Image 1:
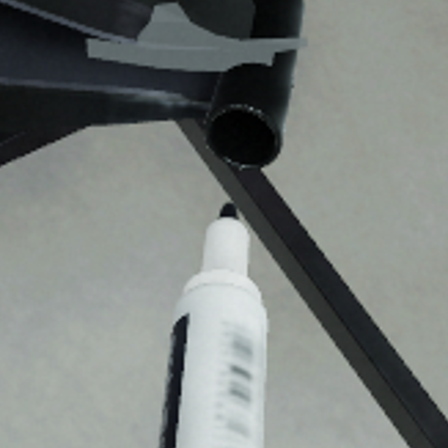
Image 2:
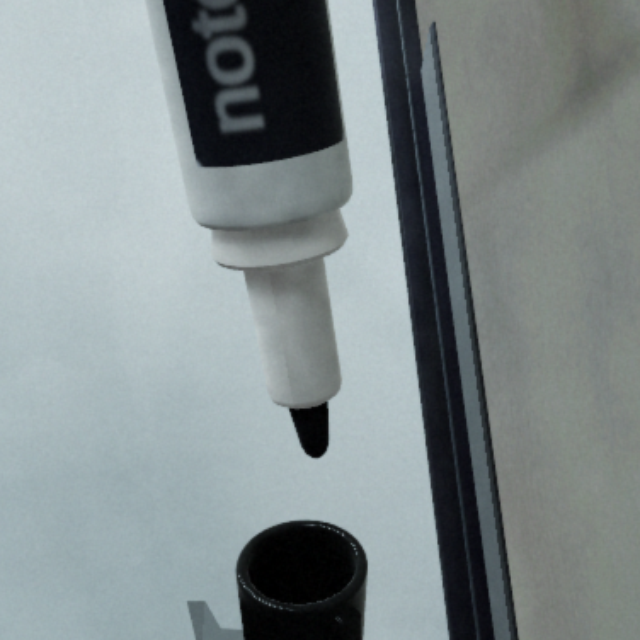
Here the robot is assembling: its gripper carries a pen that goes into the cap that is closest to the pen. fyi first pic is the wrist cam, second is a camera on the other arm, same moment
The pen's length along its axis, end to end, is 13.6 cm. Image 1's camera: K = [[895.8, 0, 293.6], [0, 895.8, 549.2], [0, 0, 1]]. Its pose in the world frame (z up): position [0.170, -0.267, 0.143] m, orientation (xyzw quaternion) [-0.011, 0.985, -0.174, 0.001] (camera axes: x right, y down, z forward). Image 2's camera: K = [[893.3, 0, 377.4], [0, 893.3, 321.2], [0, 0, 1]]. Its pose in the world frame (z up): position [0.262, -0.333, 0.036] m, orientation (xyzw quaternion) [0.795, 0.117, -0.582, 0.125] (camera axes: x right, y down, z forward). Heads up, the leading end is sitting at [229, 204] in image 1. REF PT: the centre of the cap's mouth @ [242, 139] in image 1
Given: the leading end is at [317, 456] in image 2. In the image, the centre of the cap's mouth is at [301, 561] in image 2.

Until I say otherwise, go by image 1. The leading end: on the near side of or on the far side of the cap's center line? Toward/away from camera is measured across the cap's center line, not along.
far side
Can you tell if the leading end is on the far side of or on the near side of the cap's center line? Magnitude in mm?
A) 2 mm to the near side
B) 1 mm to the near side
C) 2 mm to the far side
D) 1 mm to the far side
C
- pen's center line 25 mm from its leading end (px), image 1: [221, 309]
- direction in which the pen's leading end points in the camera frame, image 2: [0.12, 0.92, 0.38]
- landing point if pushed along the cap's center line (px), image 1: [243, 147]
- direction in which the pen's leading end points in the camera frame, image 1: [0.02, -0.87, 0.50]
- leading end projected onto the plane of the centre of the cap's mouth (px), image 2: [318, 558]
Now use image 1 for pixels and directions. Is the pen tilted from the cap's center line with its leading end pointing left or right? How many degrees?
6° left
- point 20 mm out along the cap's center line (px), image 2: [298, 407]
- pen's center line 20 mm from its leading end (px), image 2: [285, 272]
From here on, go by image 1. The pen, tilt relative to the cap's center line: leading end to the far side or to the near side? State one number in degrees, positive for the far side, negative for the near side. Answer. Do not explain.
8
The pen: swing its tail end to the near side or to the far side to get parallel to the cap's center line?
far side
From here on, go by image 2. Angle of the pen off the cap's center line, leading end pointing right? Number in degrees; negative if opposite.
8
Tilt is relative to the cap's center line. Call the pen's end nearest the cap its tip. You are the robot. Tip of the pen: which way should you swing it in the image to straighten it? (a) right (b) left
b
